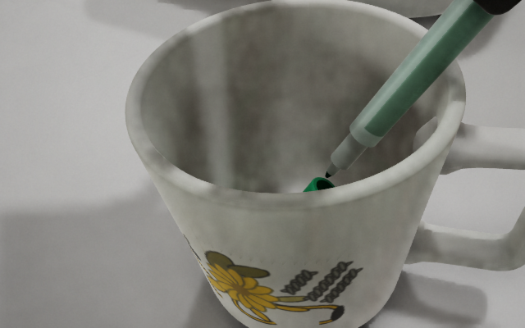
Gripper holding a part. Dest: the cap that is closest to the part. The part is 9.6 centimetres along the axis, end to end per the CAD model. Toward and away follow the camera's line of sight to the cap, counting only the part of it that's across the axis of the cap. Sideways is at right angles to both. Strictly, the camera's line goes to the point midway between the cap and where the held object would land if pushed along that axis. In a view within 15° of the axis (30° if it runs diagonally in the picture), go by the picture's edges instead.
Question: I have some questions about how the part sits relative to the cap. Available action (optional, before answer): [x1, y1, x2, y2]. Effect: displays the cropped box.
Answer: [280, 110, 400, 230]
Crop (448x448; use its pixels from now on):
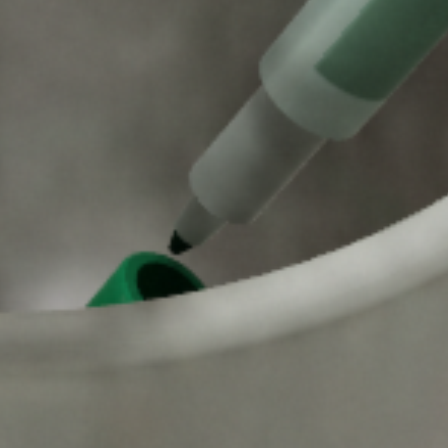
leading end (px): (172, 252)
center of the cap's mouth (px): (170, 294)
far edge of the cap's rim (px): (186, 276)
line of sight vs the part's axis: 53 degrees
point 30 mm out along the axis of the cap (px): (372, 63)
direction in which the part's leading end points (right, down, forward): [-0.45, 0.62, 0.64]
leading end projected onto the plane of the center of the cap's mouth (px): (159, 266)
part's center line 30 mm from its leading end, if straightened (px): (372, 17)
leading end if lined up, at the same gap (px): (183, 279)
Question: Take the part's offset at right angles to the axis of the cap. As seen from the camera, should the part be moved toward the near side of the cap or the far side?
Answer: near
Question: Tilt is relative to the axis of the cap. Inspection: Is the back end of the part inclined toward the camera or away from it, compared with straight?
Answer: The back end is inclined 2° toward the camera.
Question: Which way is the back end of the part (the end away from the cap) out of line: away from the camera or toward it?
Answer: Toward it
